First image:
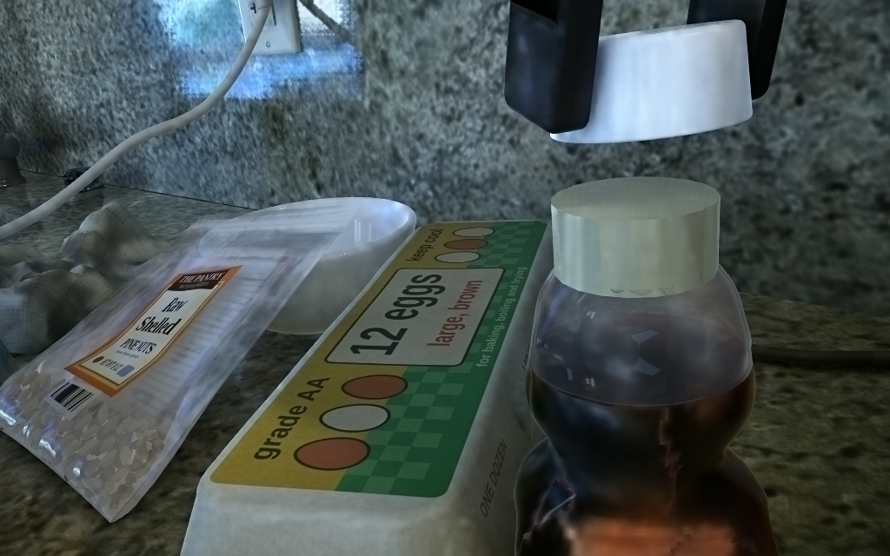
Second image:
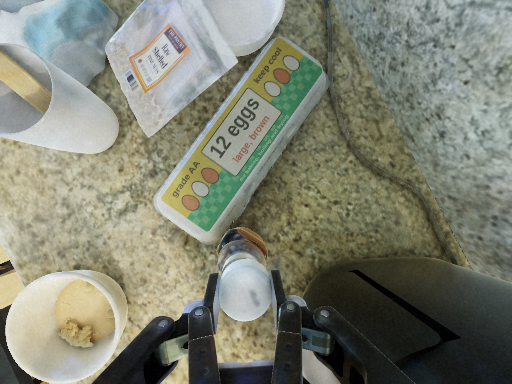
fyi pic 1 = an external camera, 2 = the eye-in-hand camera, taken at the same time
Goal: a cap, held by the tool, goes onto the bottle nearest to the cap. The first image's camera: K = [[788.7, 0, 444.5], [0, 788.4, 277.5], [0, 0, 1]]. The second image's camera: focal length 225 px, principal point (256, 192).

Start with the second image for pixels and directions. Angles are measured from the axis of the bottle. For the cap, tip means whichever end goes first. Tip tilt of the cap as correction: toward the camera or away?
As correction, the tip should be tilted 4° toward the camera.

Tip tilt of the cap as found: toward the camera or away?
As found, the tip is tilted 4° away from the camera.

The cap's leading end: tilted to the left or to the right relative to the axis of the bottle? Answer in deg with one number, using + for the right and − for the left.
1

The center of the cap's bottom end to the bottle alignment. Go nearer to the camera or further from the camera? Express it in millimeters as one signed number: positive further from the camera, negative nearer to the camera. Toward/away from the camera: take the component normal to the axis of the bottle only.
0.2
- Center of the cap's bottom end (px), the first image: (648, 125)
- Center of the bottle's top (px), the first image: (632, 196)
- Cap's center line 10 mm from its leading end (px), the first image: (645, 77)
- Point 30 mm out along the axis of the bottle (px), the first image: (631, 52)
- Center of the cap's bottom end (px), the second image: (245, 284)
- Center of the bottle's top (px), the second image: (240, 278)
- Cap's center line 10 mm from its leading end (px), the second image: (245, 289)
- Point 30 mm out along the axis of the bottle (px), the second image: (240, 293)
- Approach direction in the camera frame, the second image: [-0.05, 0.01, 1.00]
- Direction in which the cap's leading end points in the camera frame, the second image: [-0.03, 0.09, 1.00]
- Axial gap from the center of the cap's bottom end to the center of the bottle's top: 14.6 mm
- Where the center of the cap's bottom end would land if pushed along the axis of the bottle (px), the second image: (245, 278)
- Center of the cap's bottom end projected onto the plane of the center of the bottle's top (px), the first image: (648, 193)
